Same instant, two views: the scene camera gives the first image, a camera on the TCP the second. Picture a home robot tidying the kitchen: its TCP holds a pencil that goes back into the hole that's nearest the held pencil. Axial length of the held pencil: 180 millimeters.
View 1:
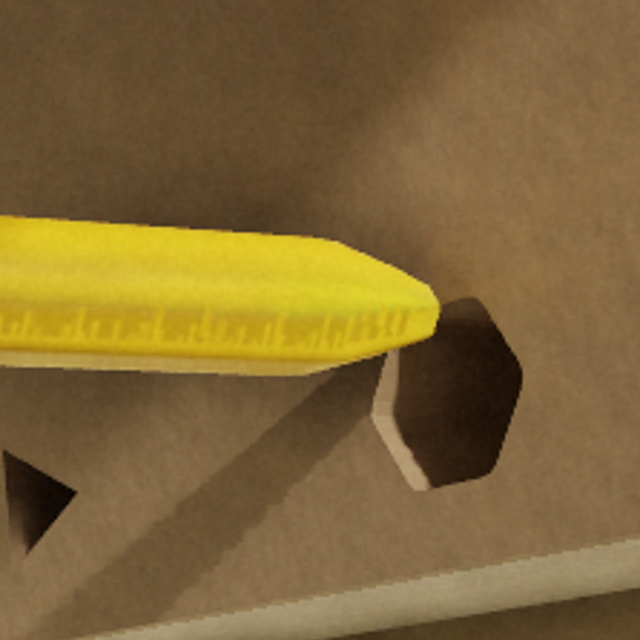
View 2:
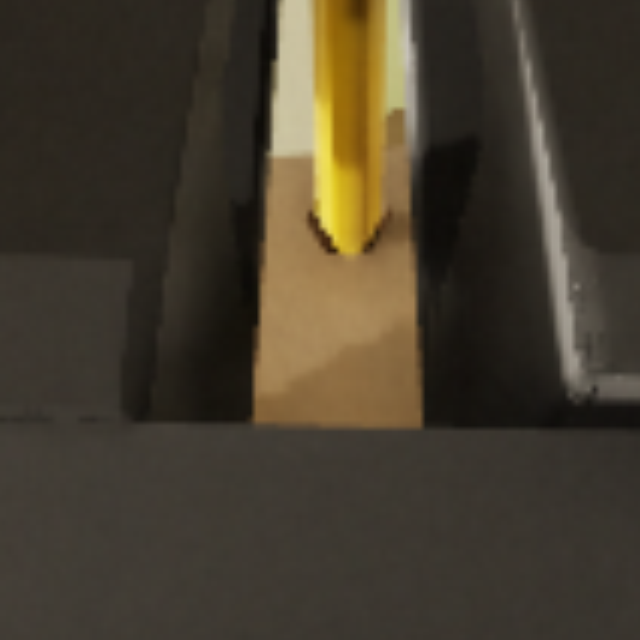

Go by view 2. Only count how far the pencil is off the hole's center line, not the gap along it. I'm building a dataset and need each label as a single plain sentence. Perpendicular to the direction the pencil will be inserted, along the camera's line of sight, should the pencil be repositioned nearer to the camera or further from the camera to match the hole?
It should be repositioned further from the camera.

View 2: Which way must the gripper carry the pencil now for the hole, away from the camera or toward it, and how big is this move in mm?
Away from the camera, 4.6 mm.

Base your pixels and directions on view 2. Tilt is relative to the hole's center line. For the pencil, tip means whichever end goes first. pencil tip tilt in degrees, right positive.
-5.9
